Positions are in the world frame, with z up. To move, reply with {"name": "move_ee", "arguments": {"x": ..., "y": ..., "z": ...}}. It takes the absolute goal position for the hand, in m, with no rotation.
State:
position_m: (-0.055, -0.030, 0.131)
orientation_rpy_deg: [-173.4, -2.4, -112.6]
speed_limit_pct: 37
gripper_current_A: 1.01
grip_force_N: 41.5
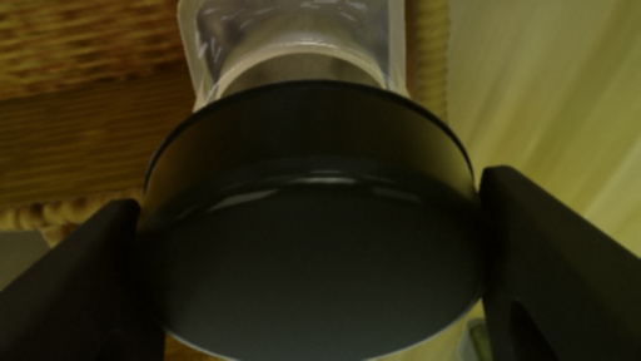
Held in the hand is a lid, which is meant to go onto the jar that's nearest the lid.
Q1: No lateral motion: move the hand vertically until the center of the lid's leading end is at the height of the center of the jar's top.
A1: {"name": "move_ee", "arguments": {"x": -0.055, "y": -0.030, "z": 0.113}}
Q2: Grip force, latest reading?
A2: 41.5 N
